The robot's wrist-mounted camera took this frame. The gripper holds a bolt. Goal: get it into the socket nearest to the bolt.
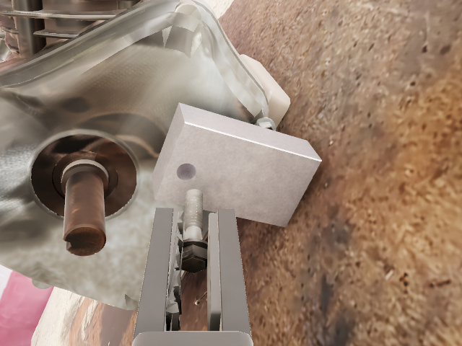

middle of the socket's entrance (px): (186, 171)
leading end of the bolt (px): (194, 195)
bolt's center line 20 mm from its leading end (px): (193, 230)
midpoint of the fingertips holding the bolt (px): (194, 238)
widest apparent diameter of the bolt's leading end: 18 px
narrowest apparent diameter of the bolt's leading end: 12 px
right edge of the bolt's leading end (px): (202, 194)
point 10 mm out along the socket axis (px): (189, 182)
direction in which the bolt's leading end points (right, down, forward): [-0.04, -0.70, 0.71]
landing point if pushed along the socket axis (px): (188, 171)

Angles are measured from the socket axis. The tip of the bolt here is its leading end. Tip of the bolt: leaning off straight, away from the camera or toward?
Toward

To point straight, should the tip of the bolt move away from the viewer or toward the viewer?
away

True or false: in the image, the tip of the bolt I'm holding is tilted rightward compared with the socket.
True

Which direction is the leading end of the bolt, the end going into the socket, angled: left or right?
right

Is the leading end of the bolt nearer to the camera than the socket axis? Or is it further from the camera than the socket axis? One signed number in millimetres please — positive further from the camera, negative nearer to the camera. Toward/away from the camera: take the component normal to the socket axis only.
-0.1

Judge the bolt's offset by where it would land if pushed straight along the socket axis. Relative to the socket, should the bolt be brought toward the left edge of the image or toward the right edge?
It should be brought toward the left edge.
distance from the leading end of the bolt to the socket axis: 0.9 mm
